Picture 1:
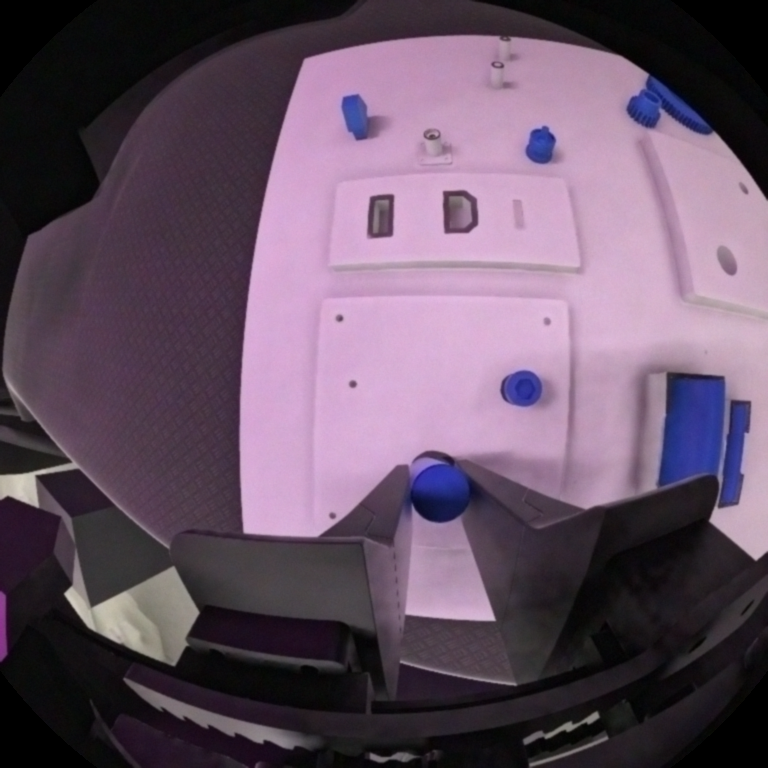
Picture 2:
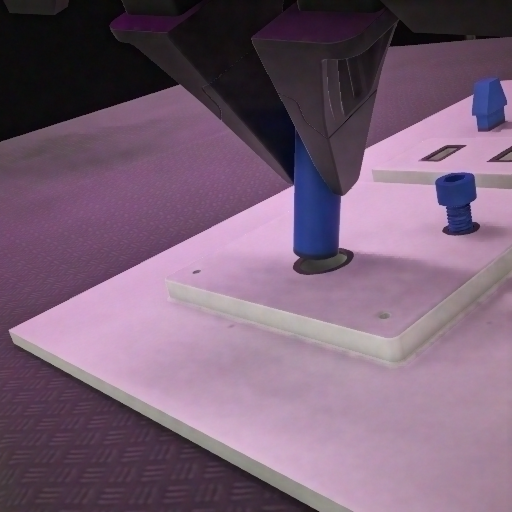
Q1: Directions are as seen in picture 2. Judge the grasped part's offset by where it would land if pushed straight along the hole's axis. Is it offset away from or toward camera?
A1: Away

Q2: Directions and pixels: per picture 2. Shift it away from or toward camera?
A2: Toward

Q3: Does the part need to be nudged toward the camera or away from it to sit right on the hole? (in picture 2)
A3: Toward it

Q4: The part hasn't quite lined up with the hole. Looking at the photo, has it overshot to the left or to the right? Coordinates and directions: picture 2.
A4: It has overshot to the left.

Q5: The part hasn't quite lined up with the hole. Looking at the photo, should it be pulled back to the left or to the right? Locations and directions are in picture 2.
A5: It should be pulled back to the right.

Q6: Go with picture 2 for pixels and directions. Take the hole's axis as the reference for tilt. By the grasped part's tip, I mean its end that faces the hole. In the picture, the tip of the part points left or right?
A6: left

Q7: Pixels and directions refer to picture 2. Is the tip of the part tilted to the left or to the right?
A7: The tip is tilted to the left.

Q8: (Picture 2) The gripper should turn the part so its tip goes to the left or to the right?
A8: So the tip goes to the right.
